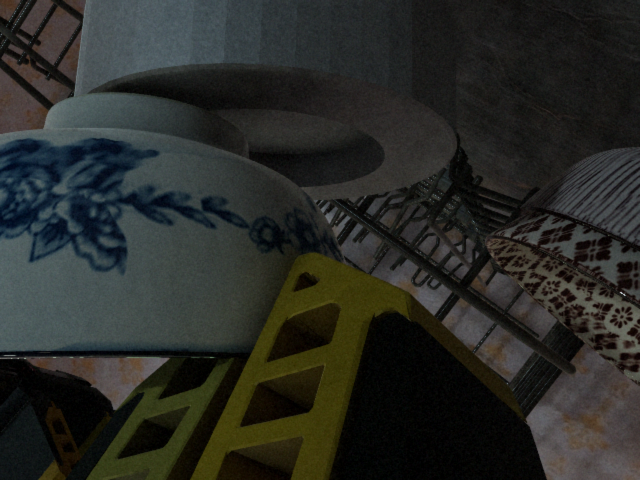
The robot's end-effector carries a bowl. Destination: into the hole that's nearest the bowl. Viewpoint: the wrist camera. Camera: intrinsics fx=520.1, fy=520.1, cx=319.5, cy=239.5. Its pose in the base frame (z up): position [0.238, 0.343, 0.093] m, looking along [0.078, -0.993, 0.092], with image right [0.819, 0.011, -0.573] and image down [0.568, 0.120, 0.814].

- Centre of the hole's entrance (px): [270, 156]
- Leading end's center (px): [153, 135]
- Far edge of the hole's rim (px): [258, 186]
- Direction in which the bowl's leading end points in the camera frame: [0.03, -0.98, 0.20]
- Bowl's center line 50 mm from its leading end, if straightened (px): [135, 330]
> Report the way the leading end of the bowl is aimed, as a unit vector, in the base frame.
[-0.51, -0.31, -0.80]
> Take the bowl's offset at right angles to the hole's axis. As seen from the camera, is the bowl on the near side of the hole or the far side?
near
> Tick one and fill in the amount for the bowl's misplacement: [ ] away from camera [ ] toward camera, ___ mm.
Toward camera, 16.7 mm
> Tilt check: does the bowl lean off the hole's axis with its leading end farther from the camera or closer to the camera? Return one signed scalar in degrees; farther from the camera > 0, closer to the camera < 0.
1
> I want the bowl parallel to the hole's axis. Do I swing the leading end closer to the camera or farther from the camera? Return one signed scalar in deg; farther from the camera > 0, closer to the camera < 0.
-1
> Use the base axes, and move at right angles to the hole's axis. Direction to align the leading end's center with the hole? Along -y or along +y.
-y
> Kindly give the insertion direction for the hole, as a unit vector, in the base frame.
[-0.52, -0.29, -0.80]
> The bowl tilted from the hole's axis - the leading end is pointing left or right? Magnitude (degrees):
0°
